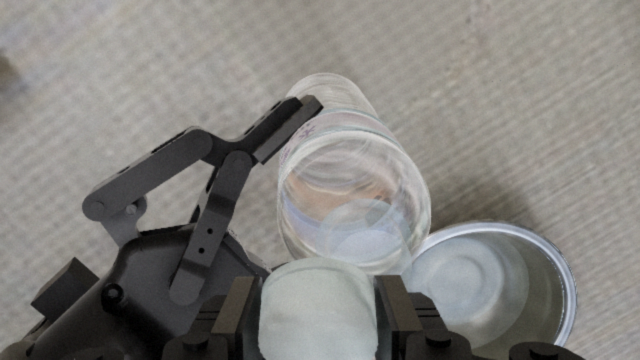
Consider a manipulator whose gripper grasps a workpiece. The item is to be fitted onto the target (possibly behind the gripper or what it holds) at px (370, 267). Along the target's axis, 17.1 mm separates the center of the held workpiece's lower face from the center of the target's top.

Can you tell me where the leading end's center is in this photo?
x=318, y=296
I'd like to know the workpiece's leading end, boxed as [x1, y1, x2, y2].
[261, 256, 374, 332]
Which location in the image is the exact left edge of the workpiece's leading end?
x=262, y=302
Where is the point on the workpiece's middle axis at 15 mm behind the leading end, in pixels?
x=317, y=344
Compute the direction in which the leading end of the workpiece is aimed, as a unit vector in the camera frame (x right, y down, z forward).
[0.01, -0.63, 0.78]
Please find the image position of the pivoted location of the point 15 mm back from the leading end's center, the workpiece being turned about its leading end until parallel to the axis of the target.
x=321, y=328
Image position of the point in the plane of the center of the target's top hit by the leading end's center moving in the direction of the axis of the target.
x=314, y=267
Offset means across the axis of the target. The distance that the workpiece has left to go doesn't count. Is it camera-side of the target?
Yes.
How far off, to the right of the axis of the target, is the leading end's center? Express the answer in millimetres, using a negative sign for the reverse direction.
-16.3
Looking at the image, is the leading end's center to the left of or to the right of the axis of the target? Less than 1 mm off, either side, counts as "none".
Left
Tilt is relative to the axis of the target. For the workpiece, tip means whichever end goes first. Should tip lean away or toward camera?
away
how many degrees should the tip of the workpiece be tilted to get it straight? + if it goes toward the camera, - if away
-19°
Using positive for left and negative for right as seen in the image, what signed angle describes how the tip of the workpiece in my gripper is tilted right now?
-8°
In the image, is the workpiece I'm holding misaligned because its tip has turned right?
Yes
